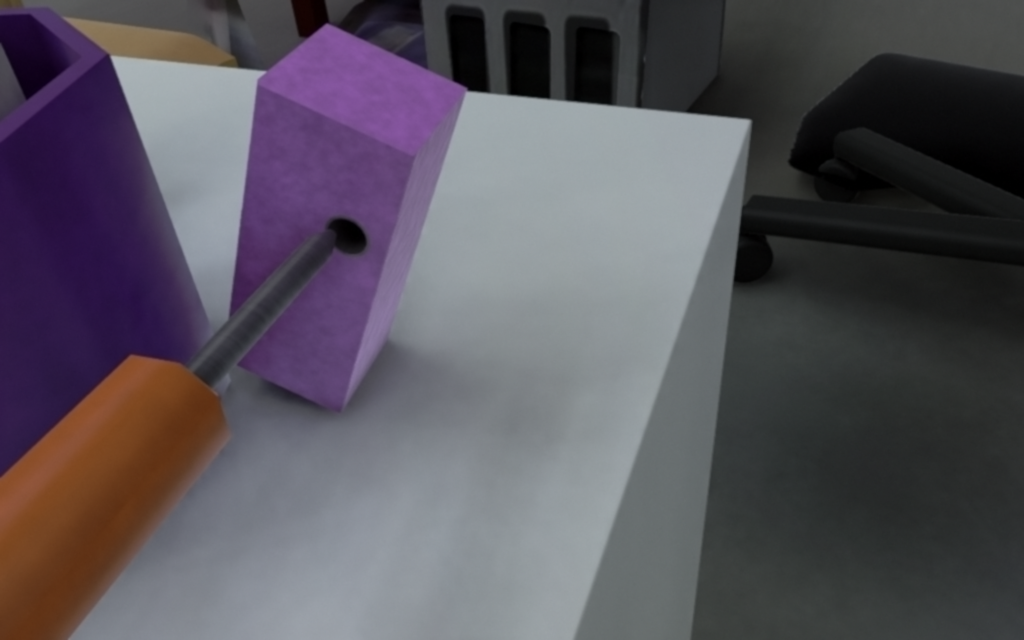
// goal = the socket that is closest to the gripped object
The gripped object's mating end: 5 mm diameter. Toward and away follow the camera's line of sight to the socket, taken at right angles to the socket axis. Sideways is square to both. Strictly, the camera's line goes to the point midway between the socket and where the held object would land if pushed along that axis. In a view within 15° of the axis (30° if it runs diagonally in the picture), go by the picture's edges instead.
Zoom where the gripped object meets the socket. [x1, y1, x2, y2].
[250, 190, 450, 390]
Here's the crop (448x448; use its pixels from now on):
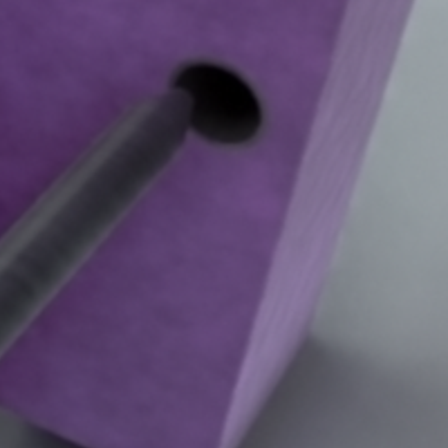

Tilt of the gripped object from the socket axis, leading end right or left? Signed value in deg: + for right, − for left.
2.1

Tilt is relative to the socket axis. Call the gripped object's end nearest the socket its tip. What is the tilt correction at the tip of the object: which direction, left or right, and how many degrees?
Left, 2.1°

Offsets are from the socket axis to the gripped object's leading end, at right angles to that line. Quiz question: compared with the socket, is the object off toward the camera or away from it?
Toward it

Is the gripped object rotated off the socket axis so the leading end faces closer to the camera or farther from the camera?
Farther

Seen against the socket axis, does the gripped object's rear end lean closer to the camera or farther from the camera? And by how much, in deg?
2.6° closer

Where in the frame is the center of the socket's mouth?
(217, 104)

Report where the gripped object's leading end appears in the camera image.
(184, 96)

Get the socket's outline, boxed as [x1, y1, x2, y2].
[173, 63, 261, 143]

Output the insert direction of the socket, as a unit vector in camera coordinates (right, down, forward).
[0.29, -0.61, 0.74]

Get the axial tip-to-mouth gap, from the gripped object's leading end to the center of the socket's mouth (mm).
3.7

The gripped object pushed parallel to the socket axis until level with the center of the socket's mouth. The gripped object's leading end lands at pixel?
(205, 71)
